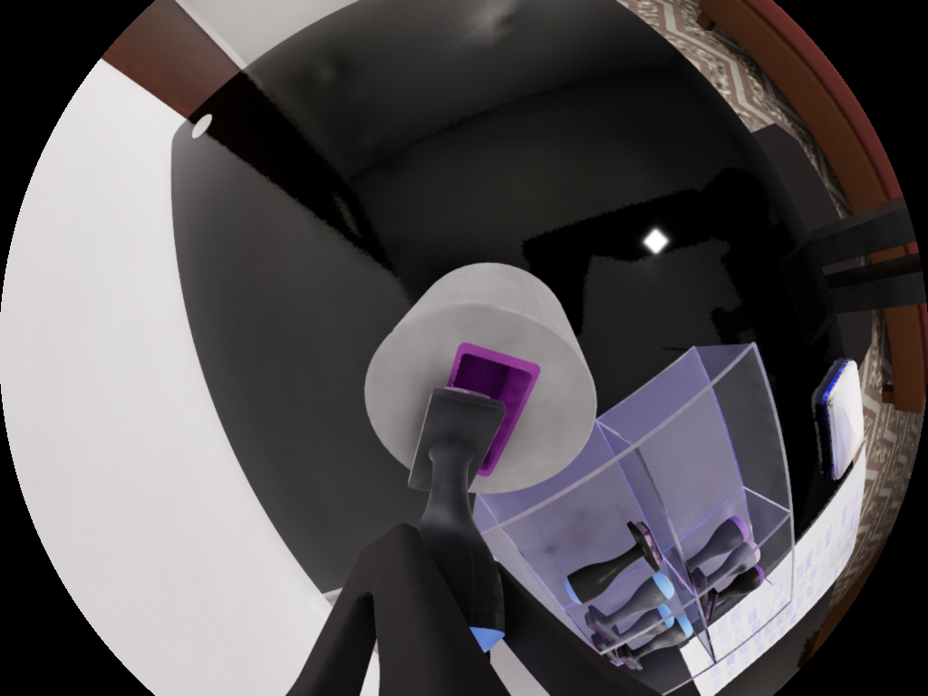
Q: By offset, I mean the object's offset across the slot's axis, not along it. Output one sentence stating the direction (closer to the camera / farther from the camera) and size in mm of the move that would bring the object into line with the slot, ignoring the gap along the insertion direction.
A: Move it 4.7 mm closer to the camera.
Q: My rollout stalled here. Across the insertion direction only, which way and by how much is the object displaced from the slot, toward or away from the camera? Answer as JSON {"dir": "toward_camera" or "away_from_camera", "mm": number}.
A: {"dir": "away_from_camera", "mm": 4.7}
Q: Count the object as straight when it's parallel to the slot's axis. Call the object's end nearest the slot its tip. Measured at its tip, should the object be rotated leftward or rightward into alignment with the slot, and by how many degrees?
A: Rightward, 7.7°
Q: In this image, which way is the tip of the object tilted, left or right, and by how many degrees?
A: Left, 7.7 degrees
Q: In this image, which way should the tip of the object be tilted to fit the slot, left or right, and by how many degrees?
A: Right, 7.7 degrees
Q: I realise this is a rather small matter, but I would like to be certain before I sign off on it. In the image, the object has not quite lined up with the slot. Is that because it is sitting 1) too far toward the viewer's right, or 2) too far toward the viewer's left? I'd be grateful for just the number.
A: 2
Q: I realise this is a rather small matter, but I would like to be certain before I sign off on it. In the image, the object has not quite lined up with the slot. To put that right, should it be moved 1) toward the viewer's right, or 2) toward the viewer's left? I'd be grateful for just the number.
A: 1
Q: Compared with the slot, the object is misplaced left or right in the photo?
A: Left
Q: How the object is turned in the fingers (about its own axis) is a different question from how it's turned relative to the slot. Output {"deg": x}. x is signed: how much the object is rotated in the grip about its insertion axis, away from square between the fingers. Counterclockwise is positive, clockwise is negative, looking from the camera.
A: {"deg": 30.4}
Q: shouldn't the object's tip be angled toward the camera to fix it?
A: no
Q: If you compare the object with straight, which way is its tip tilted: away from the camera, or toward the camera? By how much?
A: Toward the camera, 2.1 degrees
